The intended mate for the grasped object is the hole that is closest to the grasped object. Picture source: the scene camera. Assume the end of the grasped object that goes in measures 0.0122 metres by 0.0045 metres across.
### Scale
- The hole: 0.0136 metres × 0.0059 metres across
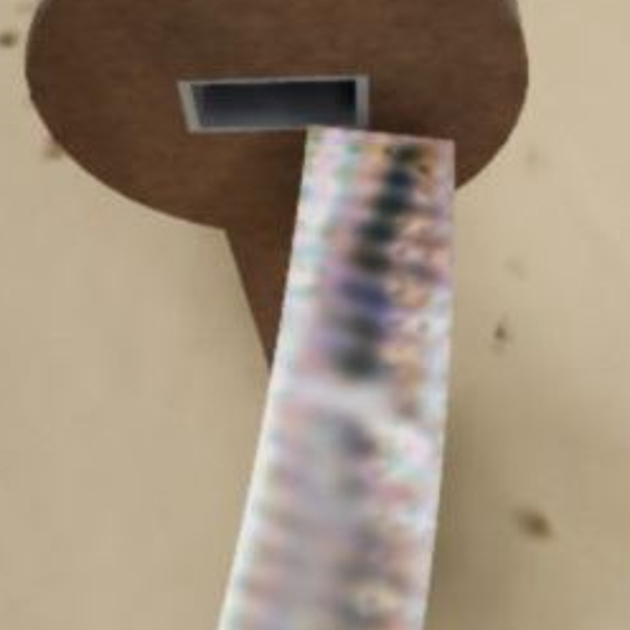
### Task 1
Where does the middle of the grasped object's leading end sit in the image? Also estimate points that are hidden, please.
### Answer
(382, 142)
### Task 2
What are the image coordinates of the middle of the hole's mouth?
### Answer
(275, 105)
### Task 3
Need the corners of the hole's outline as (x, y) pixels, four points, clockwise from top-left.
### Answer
(189, 84), (355, 79), (357, 124), (200, 128)
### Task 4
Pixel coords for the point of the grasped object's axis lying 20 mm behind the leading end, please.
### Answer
(360, 368)
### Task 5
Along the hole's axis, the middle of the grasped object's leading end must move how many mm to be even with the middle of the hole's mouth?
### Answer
2.5 mm
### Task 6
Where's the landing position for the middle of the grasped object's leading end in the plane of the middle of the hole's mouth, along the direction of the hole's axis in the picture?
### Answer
(381, 118)
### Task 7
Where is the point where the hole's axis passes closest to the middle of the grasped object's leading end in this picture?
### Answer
(274, 129)
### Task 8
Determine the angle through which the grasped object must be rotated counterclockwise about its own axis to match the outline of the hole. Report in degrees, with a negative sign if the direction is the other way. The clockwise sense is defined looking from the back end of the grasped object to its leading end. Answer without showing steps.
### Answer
-2.4
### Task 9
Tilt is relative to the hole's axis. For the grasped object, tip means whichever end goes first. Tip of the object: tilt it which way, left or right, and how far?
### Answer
4.5° to the left
